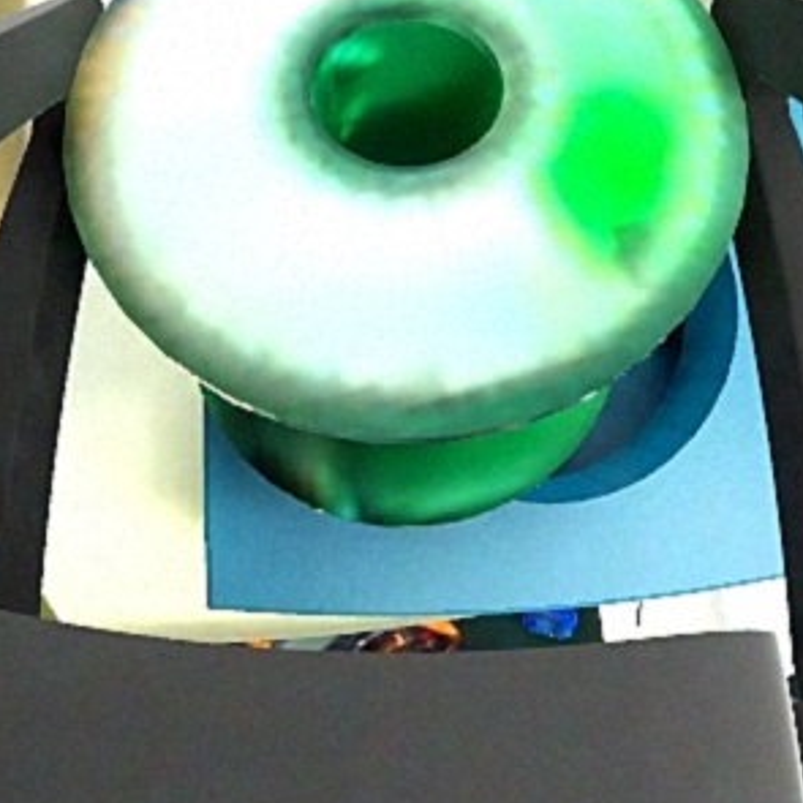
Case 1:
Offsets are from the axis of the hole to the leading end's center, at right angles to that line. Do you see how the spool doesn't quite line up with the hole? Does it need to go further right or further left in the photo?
It needs to go further right.

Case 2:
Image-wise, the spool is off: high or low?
Low

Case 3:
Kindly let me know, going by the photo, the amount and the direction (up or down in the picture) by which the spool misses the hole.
Down, 0.9 mm

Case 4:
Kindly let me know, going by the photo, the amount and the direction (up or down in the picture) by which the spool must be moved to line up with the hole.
Up, 0.9 mm

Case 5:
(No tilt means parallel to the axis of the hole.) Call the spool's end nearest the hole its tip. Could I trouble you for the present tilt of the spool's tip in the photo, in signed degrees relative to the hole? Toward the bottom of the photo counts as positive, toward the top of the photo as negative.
+16.1°

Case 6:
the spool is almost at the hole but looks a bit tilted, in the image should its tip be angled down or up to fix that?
its tip should be angled up.

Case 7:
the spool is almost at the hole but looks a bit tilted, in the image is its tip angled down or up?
its tip is angled down.
